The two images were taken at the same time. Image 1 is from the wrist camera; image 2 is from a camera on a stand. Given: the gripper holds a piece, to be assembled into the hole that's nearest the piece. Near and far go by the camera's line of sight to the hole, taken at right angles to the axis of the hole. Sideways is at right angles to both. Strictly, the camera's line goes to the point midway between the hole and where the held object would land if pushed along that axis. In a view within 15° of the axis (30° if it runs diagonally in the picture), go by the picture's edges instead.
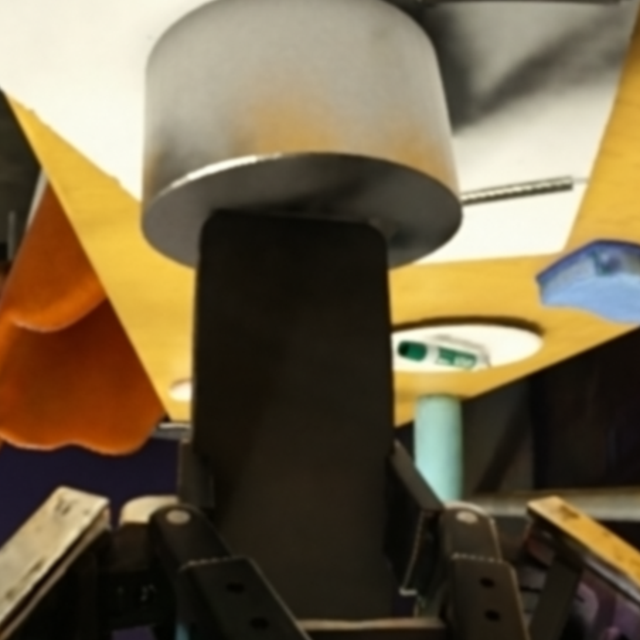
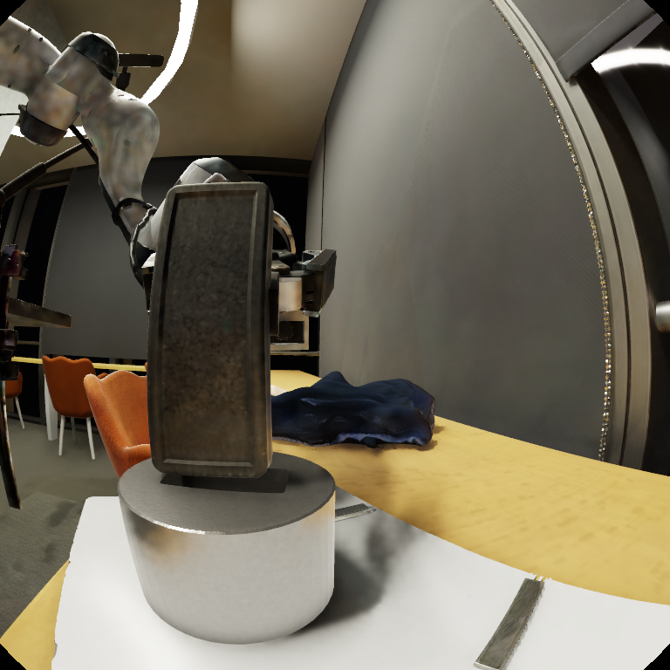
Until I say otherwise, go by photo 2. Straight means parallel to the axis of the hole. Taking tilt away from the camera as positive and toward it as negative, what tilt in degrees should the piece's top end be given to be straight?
-2°
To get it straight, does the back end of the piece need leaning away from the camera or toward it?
Toward the camera
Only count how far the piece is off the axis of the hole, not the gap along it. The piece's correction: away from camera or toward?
Toward the camera.
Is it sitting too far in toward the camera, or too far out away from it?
Too far out away from it
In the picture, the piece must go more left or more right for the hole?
More right
